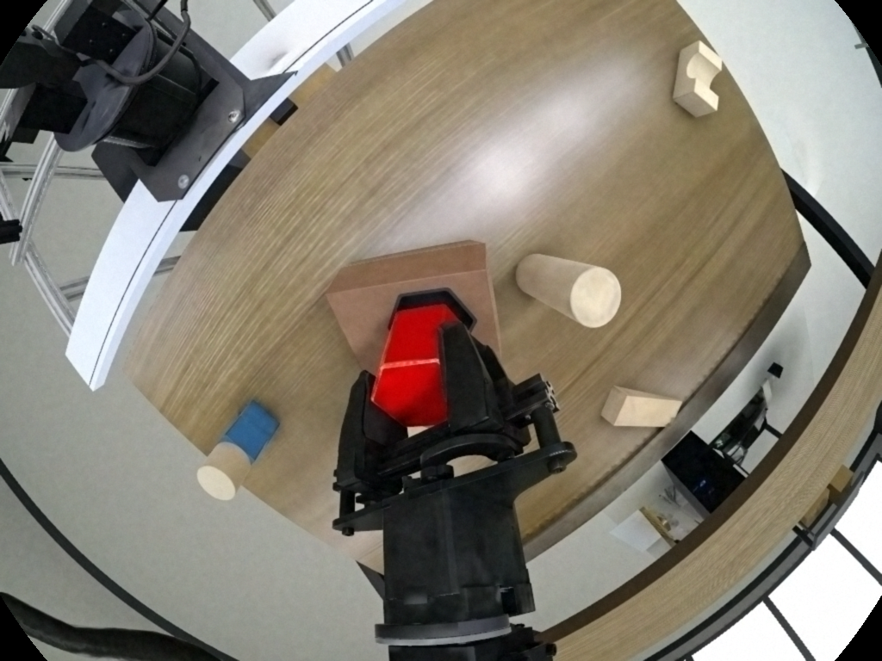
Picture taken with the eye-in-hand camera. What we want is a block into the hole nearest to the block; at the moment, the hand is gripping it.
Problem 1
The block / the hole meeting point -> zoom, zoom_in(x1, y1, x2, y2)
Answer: zoom_in(360, 250, 570, 460)
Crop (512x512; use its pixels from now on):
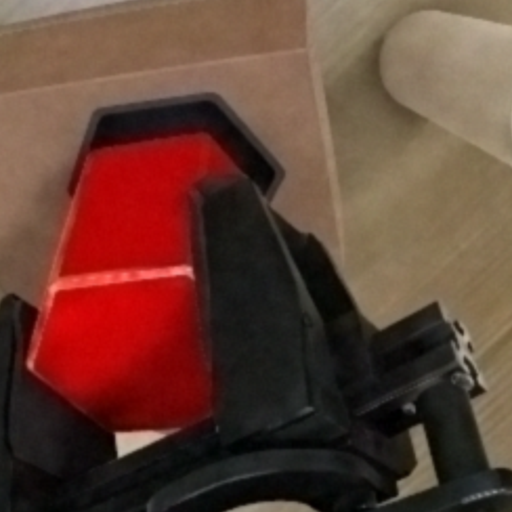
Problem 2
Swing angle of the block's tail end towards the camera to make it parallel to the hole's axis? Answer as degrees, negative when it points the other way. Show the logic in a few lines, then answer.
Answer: If it were straight, the block would be seen about 42° from end-on
It's seen about 37° from end-on
Its tail end leans 42 - 37 = 5° nearer to the camera, so its leading end points further from the camera
Final answer: -5
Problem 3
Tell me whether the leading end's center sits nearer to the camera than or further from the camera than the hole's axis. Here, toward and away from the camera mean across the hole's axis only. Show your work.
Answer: Leading end at (166, 217), hole at (174, 182)
Gap along the axis ≈ 14.2 mm
Pushed straight in, it lands at (175, 173)
Its miss has a component of 8.3 px nearer to the camera
Scale that way ≈ 3.63 px/mm
Offset = 8.3 / 3.63 = 2.3 mm
Final answer: Nearer
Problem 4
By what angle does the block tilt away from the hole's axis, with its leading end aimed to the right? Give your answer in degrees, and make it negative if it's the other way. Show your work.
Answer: Leading end at (166, 217)
30 mm back along its center line: (150, 320)
If it were straight, that would be at (146, 329)
The difference has a component of 2.9 px to the right
At about 5.75 px/mm, that's 2.9 / 5.75 = 0.5 mm
Its tail end leans asin(0.5 / 30) = 1° that way, so its leading end points to the left
Final answer: -1
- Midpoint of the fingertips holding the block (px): (144, 266)
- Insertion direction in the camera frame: [0.10, -0.64, 0.77]
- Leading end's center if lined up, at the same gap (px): (165, 226)
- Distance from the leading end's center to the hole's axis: 2.3 mm
